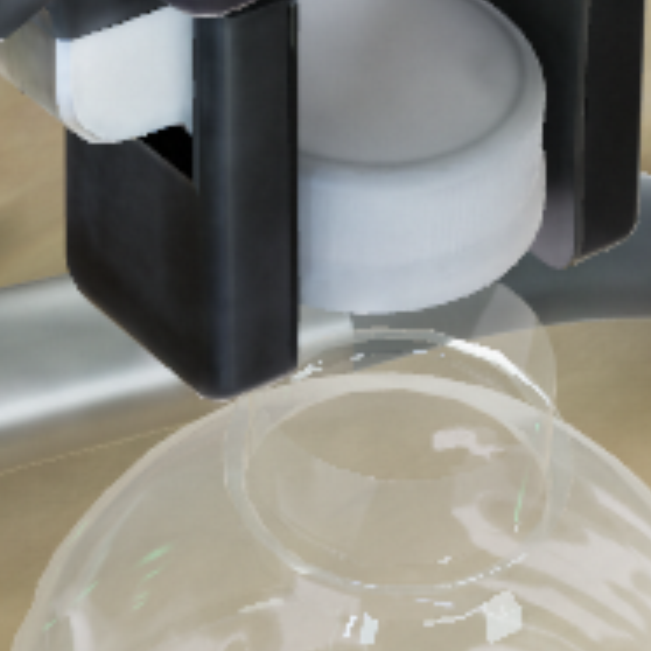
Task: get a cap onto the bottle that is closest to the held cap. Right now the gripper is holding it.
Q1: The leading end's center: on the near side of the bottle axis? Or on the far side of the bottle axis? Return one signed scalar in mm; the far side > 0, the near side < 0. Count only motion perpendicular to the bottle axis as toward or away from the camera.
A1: 0.4
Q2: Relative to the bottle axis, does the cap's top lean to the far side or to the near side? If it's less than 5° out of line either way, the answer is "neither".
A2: Far side
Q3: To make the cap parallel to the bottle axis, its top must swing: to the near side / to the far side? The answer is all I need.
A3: Near side
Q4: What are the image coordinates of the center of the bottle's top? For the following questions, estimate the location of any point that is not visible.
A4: (397, 449)
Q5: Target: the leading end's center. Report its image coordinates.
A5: (356, 193)
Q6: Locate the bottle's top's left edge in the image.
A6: (219, 439)
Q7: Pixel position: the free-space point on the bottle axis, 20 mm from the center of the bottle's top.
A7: (407, 275)
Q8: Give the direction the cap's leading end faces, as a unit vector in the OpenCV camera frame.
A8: [-0.10, 0.73, 0.68]
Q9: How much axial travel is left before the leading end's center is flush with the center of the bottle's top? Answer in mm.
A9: 28.3 mm
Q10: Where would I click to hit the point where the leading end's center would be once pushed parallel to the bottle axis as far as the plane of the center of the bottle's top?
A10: (343, 441)
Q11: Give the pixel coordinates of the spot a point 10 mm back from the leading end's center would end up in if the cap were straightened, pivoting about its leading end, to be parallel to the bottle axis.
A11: (361, 101)
